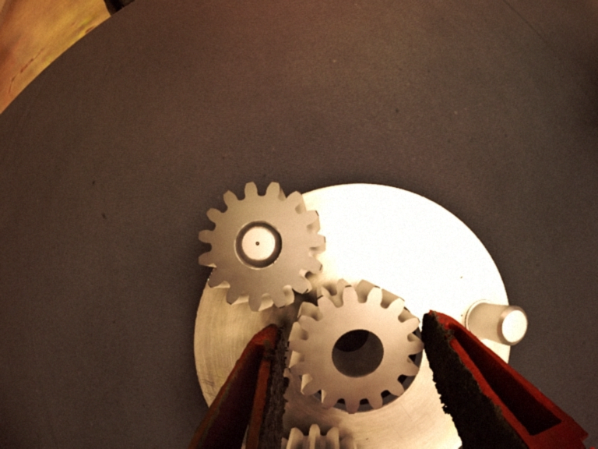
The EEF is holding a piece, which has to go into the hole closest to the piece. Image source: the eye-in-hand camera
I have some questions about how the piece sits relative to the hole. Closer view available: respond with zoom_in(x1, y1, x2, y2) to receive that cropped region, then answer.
zoom_in(270, 149, 570, 449)
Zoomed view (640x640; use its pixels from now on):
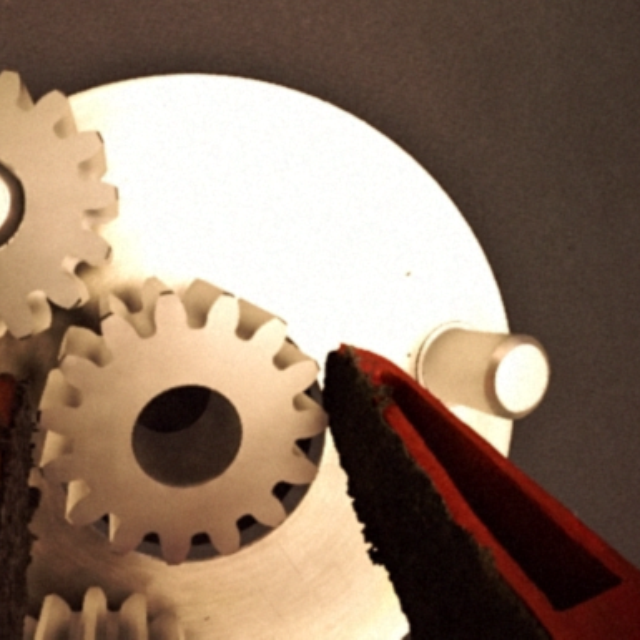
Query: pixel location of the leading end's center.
(168, 392)
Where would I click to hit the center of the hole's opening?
(192, 437)
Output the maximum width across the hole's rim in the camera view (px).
273 px
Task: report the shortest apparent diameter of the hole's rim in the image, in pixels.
253 px
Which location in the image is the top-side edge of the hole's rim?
(193, 301)
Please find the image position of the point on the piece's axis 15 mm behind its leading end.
(178, 416)
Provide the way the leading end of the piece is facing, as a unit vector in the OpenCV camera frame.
[0.05, 0.09, 0.99]
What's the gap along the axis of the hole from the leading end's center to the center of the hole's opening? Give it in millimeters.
Can't tell exactly from nearly end-on: roughly 0 to 8 mm. A look from the side would help.
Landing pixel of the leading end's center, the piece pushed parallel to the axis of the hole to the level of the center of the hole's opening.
(166, 389)
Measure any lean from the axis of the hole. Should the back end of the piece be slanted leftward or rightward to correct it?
It should be slanted leftward.
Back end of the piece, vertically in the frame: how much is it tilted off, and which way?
5°, down
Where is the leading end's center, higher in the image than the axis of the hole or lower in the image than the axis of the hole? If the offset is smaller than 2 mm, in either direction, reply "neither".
Higher
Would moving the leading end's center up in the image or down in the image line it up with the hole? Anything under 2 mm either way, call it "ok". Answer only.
Down
